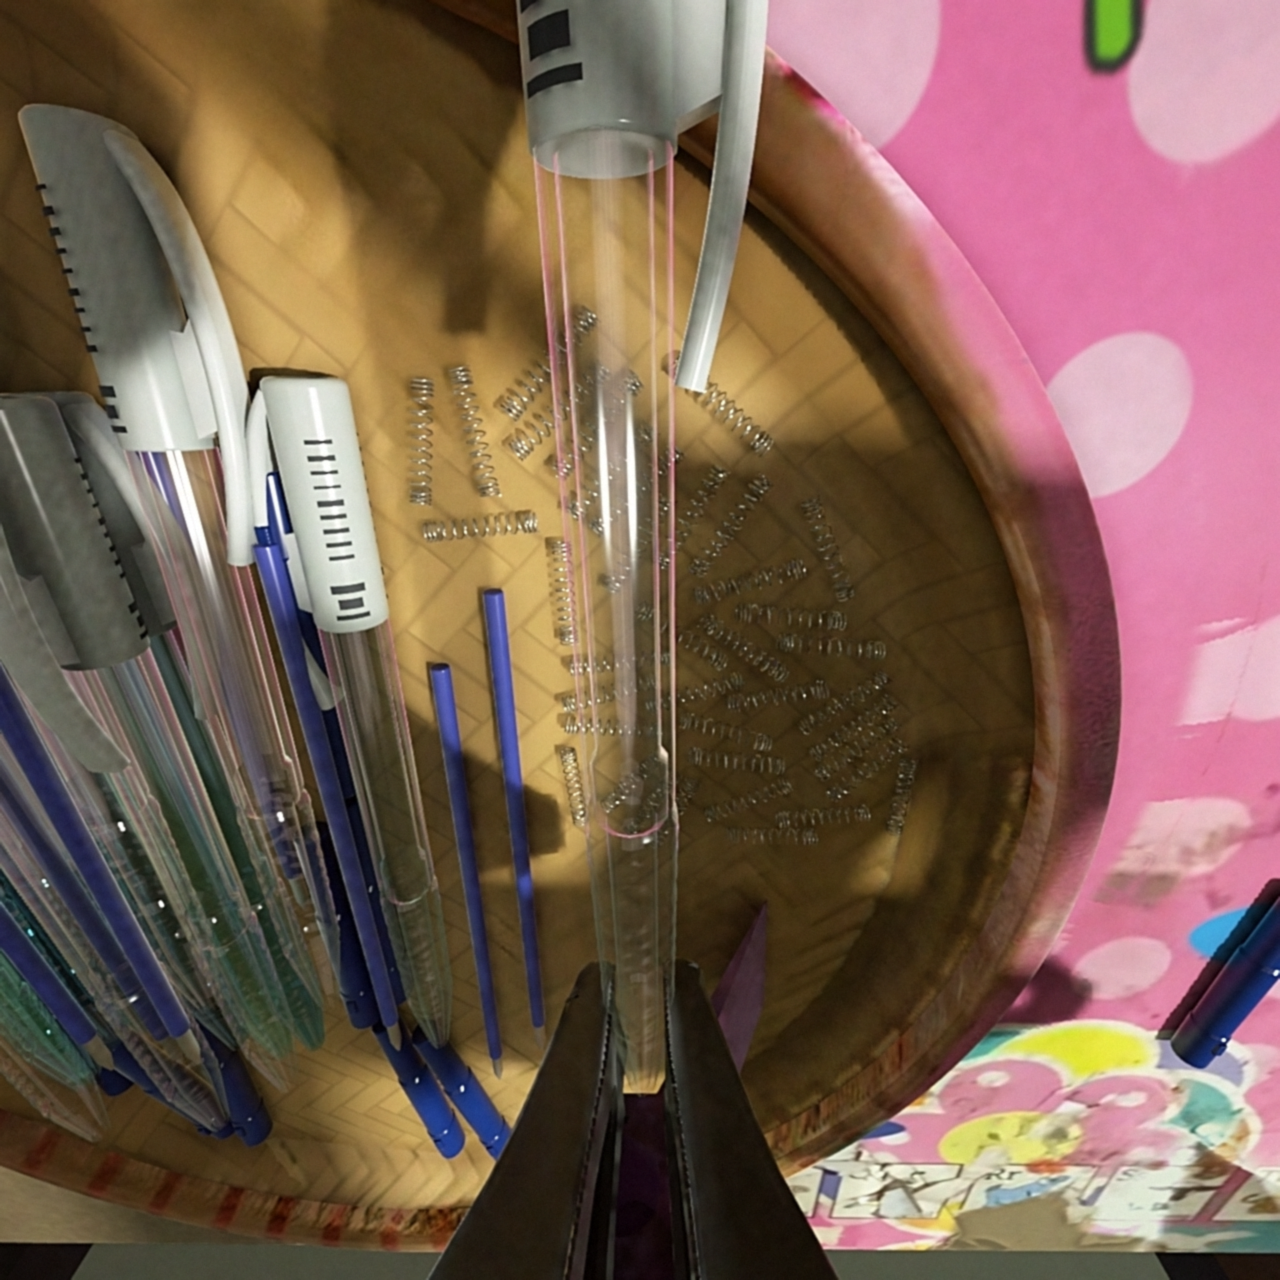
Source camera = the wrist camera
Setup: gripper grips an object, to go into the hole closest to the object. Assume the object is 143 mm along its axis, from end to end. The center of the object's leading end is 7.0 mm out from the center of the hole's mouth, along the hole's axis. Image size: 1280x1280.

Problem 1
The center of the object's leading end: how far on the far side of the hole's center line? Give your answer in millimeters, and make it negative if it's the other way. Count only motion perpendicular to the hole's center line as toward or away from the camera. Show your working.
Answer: Leading end at x=642, y=1081, hole at x=622, y=1183
Gap along the axis ≈ 7.0 mm
Pushed straight in, it lands at x=645, y=1107
Its miss has a component of 67.9 px away from the camera
Scale that way ≈ 8.26 px/mm
Offset = 67.9 / 8.26 = 8.2 mm
Final answer: 8.2

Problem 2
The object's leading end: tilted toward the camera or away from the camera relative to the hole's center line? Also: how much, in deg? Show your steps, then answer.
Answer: If it were straight, the object would be seen about 27° from end-on
It's seen about 28° from end-on
Its rear end leans 28 - 27 = 1° away from the camera, so its leading end points toward the camera
Final answer: toward, 1°

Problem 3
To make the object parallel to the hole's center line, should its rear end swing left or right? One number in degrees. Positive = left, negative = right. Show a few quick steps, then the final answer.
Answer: Leading end at x=642, y=1081
50 mm back along its center line: x=634, y=817
If it were straight, that would be at x=609, y=826
The difference has a component of 26.2 px right
At about 9.0 px/mm, that's 26.2 / 9.0 = 2.9 mm
Its rear end leans asin(2.9 / 50) = 3° that way, so its leading end points left
Final answer: 3
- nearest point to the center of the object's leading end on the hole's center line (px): x=618, y=1158
